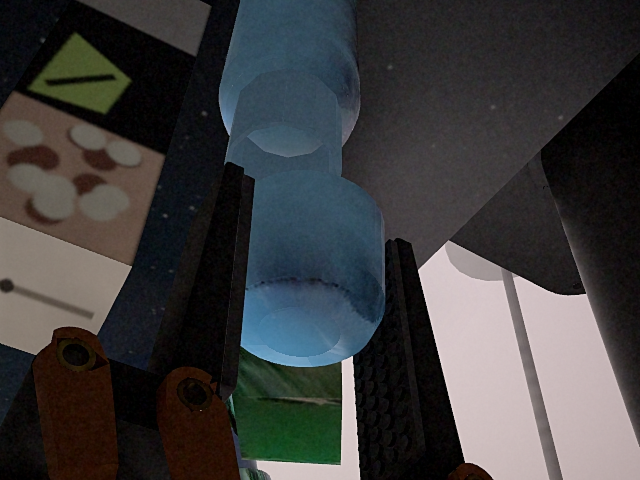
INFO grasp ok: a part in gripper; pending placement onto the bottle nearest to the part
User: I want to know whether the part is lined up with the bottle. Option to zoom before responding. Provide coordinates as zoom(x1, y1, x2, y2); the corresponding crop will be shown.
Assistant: zoom(150, 20, 510, 380)
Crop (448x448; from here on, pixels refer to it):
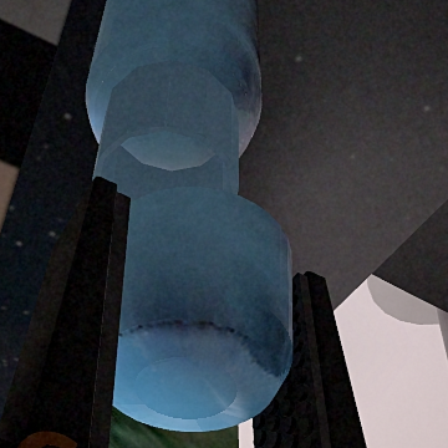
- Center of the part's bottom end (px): (195, 259)
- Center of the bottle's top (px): (165, 188)
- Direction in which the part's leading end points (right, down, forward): [0.04, -0.72, 0.69]
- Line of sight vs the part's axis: 45.3°
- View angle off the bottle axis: 35.9°
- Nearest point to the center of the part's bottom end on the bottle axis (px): (157, 265)
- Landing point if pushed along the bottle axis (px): (199, 183)
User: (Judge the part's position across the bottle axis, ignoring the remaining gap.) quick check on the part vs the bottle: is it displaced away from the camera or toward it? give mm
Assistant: toward the camera, 2.3 mm
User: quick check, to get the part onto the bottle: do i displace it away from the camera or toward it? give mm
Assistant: away from the camera, 2.3 mm
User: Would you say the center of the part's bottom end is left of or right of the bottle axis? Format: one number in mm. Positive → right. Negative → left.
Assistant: 7.6
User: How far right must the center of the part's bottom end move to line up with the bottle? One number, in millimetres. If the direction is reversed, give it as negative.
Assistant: -7.6
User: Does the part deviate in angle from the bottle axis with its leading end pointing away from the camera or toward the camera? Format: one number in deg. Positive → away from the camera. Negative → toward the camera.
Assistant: -5.2
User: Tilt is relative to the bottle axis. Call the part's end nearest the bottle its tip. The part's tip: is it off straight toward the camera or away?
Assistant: Toward, by 5.2°.
